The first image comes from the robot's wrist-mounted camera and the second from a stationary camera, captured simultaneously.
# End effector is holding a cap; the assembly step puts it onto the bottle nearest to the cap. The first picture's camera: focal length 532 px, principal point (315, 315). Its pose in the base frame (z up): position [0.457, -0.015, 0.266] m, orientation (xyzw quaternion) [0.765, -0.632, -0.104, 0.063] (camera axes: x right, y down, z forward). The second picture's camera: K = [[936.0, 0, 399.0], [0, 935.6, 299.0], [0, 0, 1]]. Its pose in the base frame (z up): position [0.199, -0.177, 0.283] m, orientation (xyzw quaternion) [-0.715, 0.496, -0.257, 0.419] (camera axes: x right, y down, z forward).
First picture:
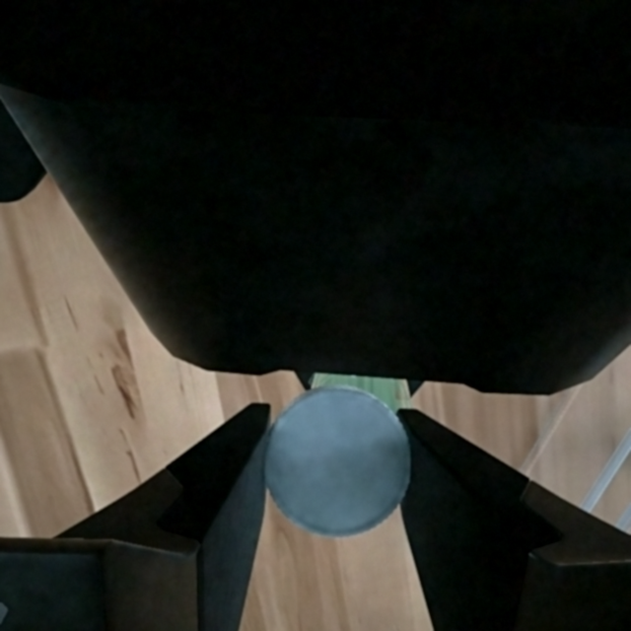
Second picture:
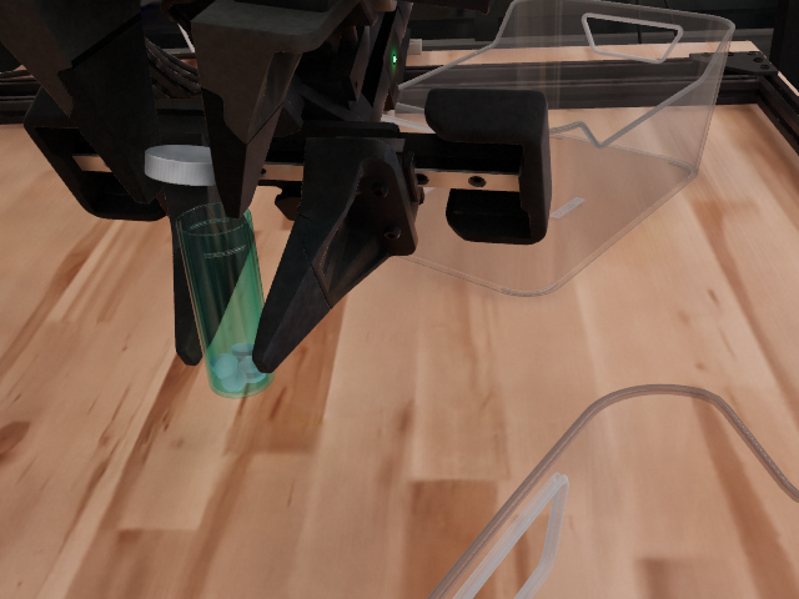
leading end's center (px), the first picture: (335, 454)
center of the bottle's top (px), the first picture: (359, 418)
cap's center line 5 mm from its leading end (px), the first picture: (337, 461)
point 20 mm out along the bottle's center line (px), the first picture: (359, 466)
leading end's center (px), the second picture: (190, 175)
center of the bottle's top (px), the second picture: (213, 217)
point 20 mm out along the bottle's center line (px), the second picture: (202, 155)
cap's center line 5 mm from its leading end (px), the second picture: (191, 158)
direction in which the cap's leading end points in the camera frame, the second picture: [-0.11, 0.94, 0.32]
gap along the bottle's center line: 14.1 mm
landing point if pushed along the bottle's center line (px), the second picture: (198, 218)
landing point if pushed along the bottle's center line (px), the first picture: (338, 422)

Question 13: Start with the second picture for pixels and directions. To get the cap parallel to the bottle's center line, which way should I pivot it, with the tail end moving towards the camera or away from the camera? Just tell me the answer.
towards

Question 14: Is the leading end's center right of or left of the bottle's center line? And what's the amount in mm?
left, 4.4 mm

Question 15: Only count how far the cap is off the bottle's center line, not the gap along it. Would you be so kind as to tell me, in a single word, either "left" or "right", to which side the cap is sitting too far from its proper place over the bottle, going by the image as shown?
left

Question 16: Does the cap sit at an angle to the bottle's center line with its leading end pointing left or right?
left

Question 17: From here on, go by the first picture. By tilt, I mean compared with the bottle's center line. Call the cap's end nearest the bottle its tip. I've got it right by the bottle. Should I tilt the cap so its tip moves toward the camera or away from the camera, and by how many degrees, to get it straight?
Tip toward the camera, 14°
